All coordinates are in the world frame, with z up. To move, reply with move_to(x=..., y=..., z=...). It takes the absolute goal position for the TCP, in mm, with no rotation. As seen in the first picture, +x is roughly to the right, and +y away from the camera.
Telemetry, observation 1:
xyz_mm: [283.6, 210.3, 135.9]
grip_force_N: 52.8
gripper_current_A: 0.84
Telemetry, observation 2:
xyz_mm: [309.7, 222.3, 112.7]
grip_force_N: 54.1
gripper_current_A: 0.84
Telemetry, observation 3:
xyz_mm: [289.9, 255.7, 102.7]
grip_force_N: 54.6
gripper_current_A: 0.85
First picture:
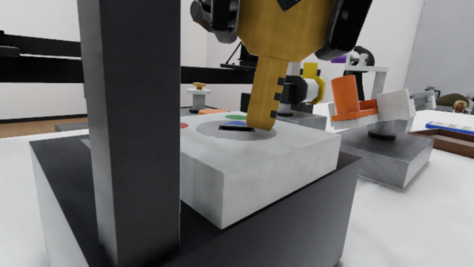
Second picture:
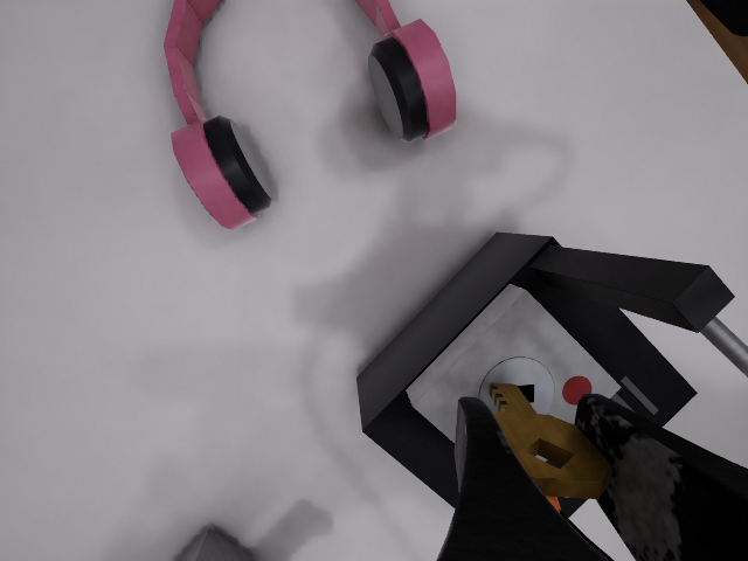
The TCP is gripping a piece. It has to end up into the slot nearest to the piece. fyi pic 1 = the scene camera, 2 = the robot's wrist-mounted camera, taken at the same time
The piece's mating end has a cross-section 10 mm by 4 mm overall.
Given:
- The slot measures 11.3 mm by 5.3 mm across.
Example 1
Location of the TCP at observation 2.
[309.7, 222.3, 112.7]
